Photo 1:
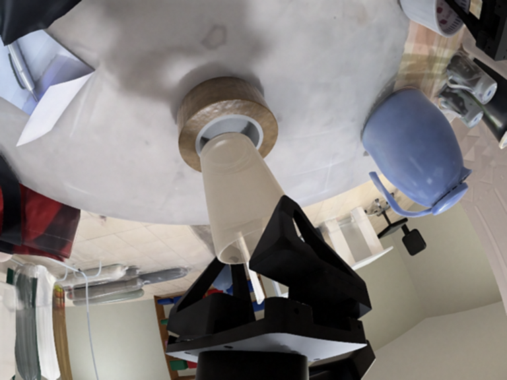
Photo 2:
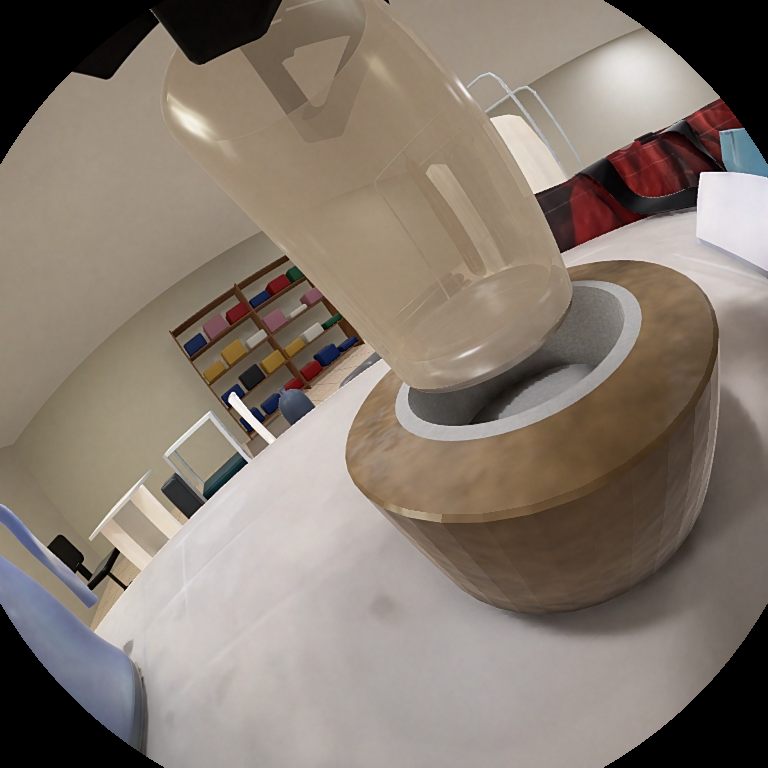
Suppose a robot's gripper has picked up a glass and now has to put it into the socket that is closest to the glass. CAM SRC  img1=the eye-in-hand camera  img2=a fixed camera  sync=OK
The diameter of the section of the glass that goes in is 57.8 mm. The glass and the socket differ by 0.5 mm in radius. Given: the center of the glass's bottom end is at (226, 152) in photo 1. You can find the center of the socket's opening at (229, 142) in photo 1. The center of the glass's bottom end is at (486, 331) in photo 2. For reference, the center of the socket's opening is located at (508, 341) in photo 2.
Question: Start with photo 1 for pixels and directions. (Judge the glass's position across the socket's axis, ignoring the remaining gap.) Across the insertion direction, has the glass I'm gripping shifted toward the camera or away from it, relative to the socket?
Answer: It has shifted away from the camera.
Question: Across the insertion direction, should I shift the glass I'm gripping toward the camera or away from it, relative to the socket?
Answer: I should shift it toward the camera.
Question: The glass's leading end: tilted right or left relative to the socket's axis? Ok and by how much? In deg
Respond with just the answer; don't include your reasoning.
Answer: left, 3.5°
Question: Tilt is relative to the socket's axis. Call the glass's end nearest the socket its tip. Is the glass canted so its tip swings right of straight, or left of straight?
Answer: Left
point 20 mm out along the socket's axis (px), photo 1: (234, 157)
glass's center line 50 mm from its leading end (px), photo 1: (241, 192)
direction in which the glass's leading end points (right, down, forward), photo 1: [-0.33, -0.78, 0.53]
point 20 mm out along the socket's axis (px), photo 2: (470, 269)
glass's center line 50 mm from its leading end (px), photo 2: (379, 176)
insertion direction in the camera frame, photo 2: [0.55, 0.78, 0.30]
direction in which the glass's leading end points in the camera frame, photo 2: [0.59, 0.74, 0.33]
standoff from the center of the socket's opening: 1.5 mm
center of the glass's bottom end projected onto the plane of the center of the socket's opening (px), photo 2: (489, 335)
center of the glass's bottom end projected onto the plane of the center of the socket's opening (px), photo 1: (226, 150)
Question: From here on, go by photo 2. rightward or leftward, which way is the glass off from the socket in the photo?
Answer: leftward
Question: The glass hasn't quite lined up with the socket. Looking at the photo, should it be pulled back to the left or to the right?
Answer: It should be pulled back to the right.
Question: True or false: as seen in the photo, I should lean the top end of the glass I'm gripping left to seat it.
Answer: False
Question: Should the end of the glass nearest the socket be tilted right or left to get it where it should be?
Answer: left
